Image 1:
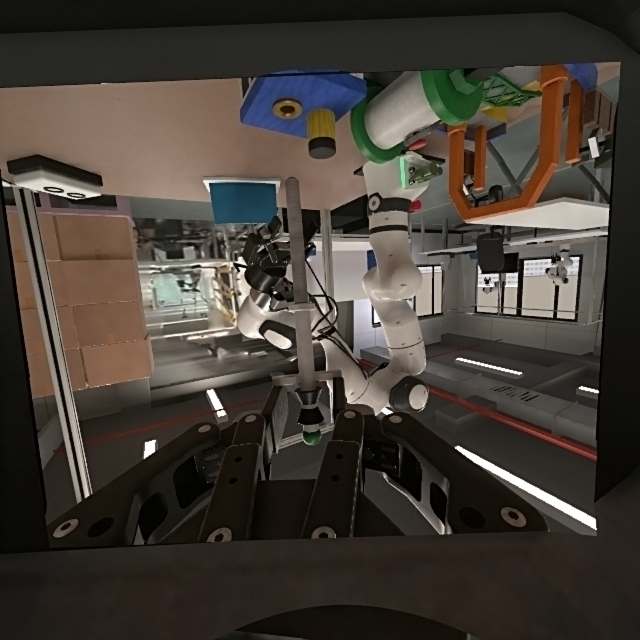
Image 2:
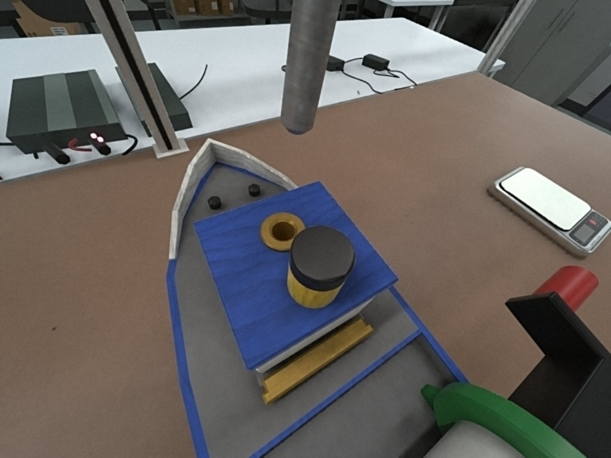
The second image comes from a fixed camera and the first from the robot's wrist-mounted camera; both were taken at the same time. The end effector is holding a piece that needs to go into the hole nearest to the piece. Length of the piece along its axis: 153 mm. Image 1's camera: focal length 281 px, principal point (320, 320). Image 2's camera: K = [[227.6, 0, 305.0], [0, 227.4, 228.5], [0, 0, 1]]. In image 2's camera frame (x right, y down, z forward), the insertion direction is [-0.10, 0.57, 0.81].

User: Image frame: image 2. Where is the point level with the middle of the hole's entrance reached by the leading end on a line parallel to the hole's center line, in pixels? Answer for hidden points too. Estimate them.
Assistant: (289, 222)
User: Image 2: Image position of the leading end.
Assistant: (295, 130)
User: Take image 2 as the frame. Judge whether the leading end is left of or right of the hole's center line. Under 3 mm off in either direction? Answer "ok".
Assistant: ok
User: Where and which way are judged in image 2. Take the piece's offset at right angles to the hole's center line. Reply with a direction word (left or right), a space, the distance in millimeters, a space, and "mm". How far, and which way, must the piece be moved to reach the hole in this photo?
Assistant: left 2 mm
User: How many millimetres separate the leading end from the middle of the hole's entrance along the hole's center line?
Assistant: 37 mm
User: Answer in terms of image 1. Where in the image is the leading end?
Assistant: (291, 178)
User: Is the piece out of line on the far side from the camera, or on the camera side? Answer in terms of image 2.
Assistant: On the far side from the camera, 4 mm.
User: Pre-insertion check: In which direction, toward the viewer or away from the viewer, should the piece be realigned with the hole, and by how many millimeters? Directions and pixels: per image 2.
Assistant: Toward the viewer, 4 mm
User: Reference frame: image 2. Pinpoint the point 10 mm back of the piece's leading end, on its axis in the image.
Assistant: (303, 84)
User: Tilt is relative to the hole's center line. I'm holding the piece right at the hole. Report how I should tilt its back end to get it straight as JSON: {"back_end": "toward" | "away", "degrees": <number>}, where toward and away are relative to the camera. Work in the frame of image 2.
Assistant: {"back_end": "toward", "degrees": 7}
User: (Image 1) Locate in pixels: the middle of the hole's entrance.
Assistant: (287, 111)
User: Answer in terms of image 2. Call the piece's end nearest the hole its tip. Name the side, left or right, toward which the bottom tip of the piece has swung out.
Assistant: left
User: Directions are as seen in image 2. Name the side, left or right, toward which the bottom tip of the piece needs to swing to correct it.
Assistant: right
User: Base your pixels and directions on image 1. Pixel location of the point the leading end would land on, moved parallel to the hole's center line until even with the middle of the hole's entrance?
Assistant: (286, 106)
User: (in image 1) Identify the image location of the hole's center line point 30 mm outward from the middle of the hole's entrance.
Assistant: (291, 167)
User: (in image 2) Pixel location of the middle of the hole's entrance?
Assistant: (283, 229)
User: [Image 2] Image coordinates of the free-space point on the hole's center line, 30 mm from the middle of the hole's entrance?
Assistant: (285, 163)
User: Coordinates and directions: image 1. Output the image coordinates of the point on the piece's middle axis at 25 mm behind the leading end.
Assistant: (295, 222)
